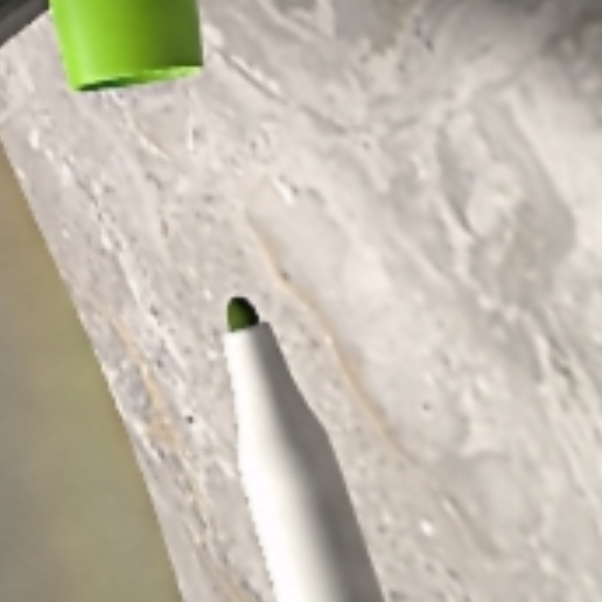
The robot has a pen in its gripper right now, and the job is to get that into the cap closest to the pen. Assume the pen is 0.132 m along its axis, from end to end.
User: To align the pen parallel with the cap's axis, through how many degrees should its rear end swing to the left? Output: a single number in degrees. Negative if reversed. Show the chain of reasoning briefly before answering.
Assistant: Leading end at [235, 295]
20 mm back along its center line: [308, 526]
If it were straight, that would be at [275, 533]
The difference has a component of 33.1 px to the right
At about 12.09 px/mm, that's 33.1 / 12.09 = 2.7 mm
Its rear end leans asin(2.7 / 20) = 8° that way, so its leading end points to the left
=> 8
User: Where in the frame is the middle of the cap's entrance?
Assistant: [137, 79]
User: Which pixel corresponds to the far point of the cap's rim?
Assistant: [139, 84]
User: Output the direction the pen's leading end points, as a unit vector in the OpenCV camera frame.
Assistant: [-0.30, -0.95, -0.08]
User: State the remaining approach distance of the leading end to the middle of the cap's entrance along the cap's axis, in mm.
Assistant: 18.5 mm
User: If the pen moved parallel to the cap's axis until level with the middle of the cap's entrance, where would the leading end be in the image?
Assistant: [197, 69]
